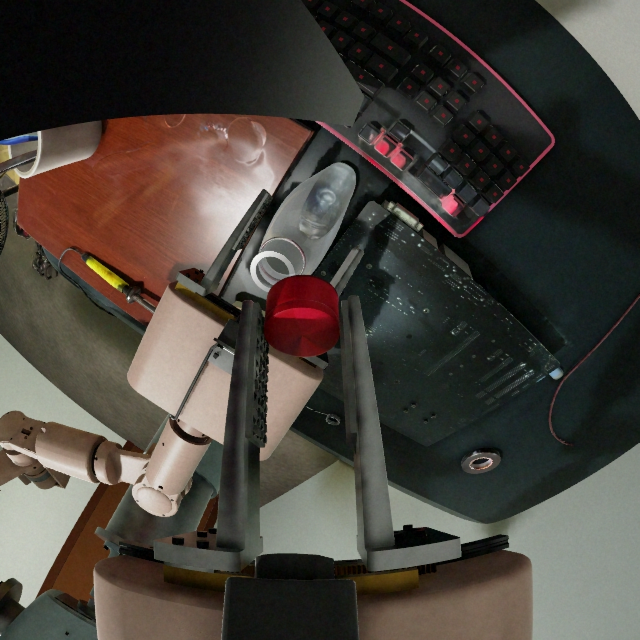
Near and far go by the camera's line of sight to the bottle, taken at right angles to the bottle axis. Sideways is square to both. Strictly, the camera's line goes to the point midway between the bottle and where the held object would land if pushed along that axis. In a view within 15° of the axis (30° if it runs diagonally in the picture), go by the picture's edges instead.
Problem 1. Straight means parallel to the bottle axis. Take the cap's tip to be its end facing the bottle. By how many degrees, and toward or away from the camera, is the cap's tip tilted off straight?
7 degrees, toward the camera.
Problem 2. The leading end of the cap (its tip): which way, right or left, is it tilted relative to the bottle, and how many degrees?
Left, 17°
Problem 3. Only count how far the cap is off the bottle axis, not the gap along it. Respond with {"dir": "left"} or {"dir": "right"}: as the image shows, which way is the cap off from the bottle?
{"dir": "right"}
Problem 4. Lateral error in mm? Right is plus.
19.6 mm
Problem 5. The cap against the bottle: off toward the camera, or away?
toward the camera
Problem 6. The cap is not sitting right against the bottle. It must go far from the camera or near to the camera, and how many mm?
Far from the camera, by 16.6 mm.
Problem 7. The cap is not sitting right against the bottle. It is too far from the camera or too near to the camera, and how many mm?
Too near to the camera, by 16.6 mm.
